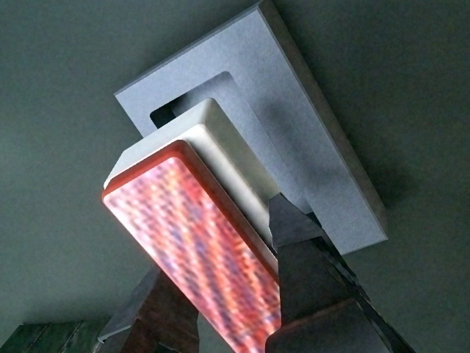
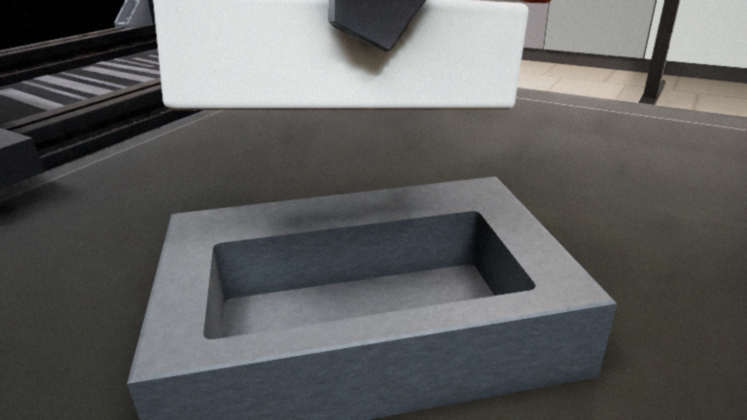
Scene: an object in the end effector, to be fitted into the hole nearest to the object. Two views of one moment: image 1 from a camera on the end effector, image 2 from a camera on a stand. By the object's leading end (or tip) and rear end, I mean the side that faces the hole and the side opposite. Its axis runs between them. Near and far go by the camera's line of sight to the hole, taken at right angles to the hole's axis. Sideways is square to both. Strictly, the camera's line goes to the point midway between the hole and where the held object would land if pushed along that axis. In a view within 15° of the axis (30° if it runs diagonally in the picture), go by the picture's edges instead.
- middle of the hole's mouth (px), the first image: [237, 172]
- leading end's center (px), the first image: [232, 209]
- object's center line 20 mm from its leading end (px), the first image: [226, 249]
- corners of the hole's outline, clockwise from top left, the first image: [147, 114], [227, 68], [324, 229], [245, 259]
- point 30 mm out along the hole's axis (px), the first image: [217, 212]
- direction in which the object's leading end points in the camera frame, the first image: [0.08, -0.49, 0.87]
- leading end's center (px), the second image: [338, 95]
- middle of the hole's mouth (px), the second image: [363, 264]
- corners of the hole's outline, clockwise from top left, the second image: [213, 243], [477, 210], [539, 288], [202, 341]
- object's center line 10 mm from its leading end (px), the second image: [339, 48]
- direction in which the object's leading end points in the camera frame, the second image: [-0.05, 0.92, 0.38]
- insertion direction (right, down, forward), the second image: [0.03, 0.87, 0.49]
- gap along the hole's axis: 39 mm
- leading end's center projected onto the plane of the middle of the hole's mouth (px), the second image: [347, 243]
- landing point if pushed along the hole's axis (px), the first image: [256, 157]
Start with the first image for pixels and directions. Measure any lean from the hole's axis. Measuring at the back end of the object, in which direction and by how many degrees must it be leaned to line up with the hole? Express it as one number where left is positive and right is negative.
+8°
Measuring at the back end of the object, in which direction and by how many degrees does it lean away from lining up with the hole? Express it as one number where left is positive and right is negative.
-8°
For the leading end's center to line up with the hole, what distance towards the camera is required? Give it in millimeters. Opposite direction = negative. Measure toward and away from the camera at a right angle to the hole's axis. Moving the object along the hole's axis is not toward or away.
-10
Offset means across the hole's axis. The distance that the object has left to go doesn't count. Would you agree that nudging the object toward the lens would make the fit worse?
Yes
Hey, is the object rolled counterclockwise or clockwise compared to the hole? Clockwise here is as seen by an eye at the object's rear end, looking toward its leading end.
counterclockwise
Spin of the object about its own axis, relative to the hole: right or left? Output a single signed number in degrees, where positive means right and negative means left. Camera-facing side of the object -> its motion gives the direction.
-2
